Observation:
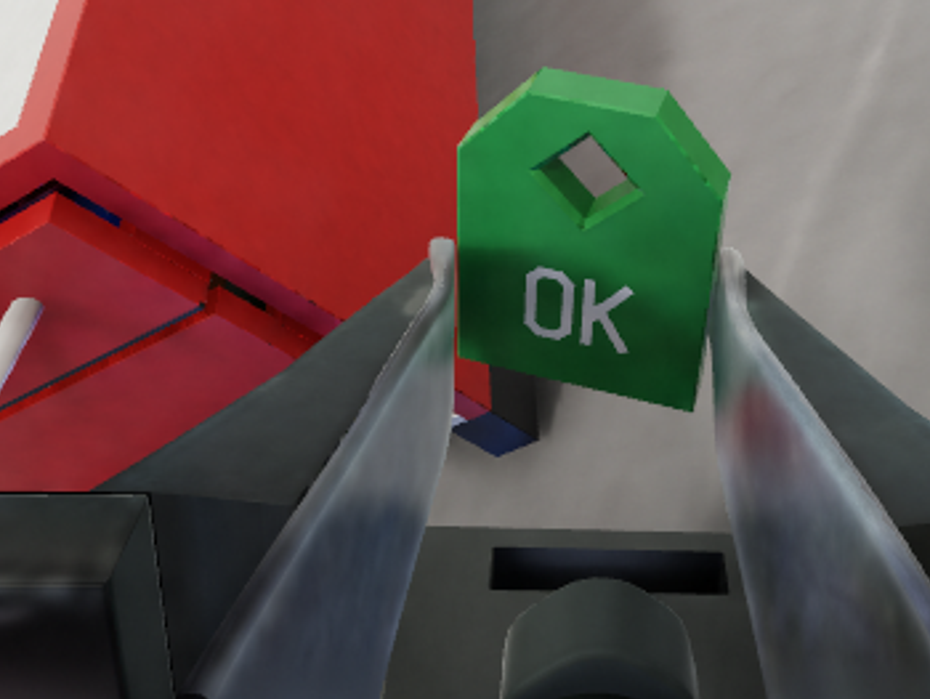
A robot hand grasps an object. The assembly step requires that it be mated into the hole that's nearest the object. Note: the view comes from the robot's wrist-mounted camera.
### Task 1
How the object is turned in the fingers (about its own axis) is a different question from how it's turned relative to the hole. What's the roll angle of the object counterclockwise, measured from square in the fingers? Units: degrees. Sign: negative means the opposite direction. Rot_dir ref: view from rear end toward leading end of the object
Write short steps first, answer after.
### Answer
Across its leading end, its midline runs from [465, 343] to [697, 397]
Square in the fingers, that would run from [458, 364] to [699, 374]
So it's rolled about 15° clockwise
Answer: -15
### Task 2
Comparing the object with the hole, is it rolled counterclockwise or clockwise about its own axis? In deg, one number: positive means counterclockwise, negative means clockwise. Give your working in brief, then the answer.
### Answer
Across its leading end, its midline runs from [465, 343] to [697, 397]
Matched to the hole, that would run from [458, 365] to [699, 373]
So it's rolled about 16° clockwise
Answer: -16
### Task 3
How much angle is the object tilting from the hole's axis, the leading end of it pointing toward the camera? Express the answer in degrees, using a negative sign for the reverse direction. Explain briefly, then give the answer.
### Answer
Leading end at [579, 369]
30 mm back along its center line: [593, 168]
If it were straight, that would be at [591, 157]
The difference has a component of 10.3 px toward the camera
At about 4.28 px/mm, that's 10.3 / 4.28 = 2.4 mm
Its rear end leans asin(2.4 / 30) = 5° that way, so its leading end points away from the camera
Answer: -5
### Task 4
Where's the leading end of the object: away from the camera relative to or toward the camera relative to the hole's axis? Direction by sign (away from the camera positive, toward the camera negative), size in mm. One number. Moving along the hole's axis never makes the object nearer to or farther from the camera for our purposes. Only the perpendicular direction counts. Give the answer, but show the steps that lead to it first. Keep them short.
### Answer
Leading end at [579, 369], hole at [608, 570]
Gap along the axis ≈ 28.2 mm
Pushed straight in, it lands at [569, 536]
Its miss has a component of 31.2 px away from the camera
Scale that way ≈ 5.94 px/mm
Offset = 31.2 / 5.94 = 5.3 mm
Answer: 5.3
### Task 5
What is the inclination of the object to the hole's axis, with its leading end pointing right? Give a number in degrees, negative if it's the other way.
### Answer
-1
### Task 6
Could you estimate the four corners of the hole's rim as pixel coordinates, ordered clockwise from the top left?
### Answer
[491, 546], [723, 551], [729, 595], [487, 589]
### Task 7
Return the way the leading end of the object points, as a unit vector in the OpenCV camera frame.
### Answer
[-0.06, 0.86, 0.51]
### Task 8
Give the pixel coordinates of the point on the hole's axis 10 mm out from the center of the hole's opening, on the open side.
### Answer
[613, 513]
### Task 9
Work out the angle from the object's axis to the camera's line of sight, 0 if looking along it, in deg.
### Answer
47
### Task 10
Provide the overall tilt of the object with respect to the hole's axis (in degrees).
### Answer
5
